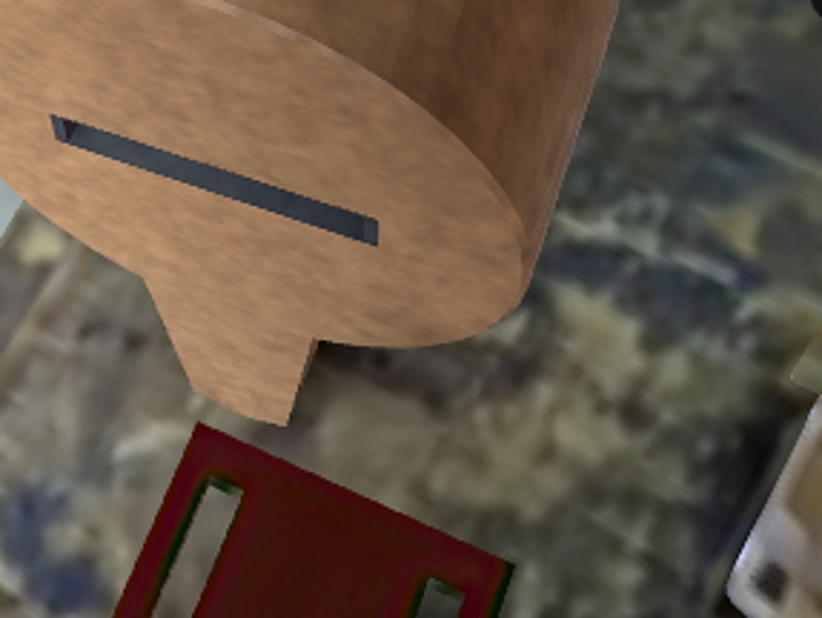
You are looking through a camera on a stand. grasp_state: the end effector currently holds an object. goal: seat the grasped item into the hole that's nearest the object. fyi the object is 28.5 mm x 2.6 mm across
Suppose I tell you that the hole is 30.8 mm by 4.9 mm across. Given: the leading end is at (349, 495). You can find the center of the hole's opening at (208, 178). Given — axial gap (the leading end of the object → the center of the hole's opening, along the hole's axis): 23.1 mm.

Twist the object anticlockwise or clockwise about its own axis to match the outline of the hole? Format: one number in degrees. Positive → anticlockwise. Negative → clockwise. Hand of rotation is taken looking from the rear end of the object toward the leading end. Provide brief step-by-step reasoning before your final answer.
Across its leading end, its midline runs from (197, 425) to (512, 569)
Matched to the hole, that would run from (197, 432) to (514, 563)
So it's rolled about 6° clockwise
Answer: 6

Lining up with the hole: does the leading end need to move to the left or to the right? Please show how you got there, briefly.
Leading end at (349, 495), hole at (208, 178)
Gap along the axis ≈ 23.1 mm
Pushed straight in, it lands at (430, 272)
Its miss has a component of 240.6 px to the right
Scale that way ≈ 10.86 px/mm
Offset = 240.6 / 10.86 = 22.2 mm
Answer: left

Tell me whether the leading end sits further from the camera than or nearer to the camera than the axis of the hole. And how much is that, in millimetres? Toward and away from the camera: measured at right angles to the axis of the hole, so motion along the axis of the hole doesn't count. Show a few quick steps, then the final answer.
Leading end at (349, 495), hole at (208, 178)
Gap along the axis ≈ 23.1 mm
Pushed straight in, it lands at (430, 272)
Its miss has a component of 0.1 px nearer to the camera
Scale that way ≈ 4.65 px/mm
Offset = 0.1 / 4.65 = 0.0 mm
Answer: 0.0 mm

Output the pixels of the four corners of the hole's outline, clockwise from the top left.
(61, 118), (364, 216), (363, 241), (67, 143)

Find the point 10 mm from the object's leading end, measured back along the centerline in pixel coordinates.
(309, 601)

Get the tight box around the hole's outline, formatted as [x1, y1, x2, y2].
[61, 118, 364, 241]

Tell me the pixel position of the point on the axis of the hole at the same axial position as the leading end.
(115, 385)
